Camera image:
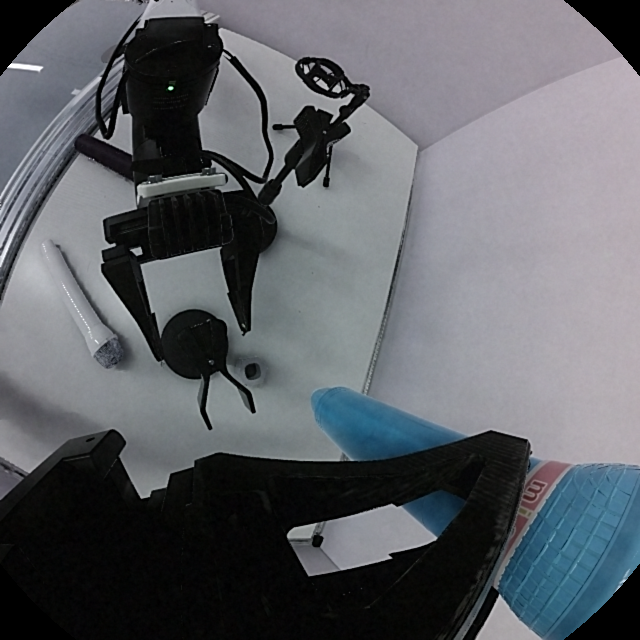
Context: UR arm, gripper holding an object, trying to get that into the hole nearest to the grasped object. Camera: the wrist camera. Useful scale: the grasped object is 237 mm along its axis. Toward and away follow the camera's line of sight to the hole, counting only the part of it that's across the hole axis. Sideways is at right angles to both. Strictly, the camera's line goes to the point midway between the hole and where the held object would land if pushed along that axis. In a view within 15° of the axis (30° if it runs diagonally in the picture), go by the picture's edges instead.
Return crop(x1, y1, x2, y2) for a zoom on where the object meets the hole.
crop(170, 290, 440, 560)
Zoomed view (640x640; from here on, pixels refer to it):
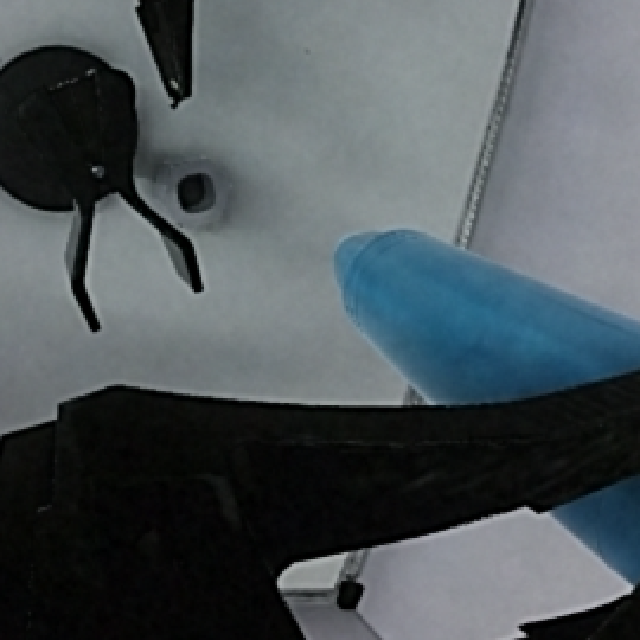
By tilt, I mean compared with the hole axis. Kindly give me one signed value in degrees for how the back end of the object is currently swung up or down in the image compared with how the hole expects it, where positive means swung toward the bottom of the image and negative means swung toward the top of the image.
+5°
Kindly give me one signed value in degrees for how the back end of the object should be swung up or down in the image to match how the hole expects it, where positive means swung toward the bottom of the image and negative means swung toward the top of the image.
-5°
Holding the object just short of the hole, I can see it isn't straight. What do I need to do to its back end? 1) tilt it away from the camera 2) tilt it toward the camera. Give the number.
1
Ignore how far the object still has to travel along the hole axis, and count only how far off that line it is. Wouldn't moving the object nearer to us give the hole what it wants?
No
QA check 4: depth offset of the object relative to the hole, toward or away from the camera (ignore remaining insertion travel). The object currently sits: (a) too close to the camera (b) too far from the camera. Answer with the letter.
a
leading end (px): (356, 257)
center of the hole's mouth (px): (196, 193)
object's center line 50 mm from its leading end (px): (420, 301)
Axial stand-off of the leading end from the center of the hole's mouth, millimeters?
Hard to tell from this far: roughly 218 to 262 mm. A closer look would settle it.
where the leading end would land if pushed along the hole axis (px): (181, 182)
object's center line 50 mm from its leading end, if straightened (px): (450, 293)
